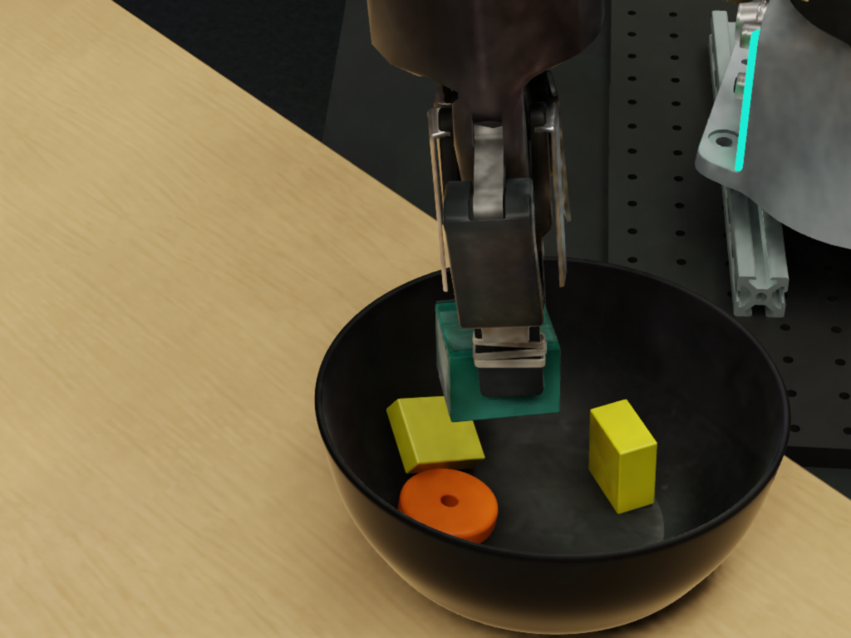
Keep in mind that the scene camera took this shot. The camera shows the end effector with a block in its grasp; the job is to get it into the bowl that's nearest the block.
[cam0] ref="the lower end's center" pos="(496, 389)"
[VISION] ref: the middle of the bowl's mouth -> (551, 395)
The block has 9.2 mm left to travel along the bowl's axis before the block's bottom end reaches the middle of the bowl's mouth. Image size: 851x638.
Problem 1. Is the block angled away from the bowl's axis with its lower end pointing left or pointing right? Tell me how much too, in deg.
2.2 deg right
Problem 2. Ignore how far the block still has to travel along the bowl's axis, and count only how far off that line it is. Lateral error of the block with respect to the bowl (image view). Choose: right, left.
Left
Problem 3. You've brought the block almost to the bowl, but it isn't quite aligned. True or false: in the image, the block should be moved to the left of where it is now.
False
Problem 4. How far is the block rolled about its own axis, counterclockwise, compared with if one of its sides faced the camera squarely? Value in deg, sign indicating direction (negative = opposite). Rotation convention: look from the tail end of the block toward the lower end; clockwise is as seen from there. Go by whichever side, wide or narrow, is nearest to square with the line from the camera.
+9.0
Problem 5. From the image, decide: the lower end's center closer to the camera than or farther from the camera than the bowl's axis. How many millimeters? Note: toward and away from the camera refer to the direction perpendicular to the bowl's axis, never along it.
9.5 mm closer
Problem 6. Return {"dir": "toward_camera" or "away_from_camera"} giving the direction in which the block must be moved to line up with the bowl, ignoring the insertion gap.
{"dir": "away_from_camera"}
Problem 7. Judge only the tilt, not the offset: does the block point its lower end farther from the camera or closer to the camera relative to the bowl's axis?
Closer
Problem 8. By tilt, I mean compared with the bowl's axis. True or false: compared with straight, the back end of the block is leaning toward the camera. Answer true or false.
false
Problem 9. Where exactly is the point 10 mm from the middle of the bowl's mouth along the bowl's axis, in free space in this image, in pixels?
(553, 374)
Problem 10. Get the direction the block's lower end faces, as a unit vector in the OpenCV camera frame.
[0.02, 0.86, 0.52]
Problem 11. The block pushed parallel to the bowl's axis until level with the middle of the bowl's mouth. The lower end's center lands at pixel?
(496, 409)
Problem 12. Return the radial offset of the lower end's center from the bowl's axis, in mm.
22.0
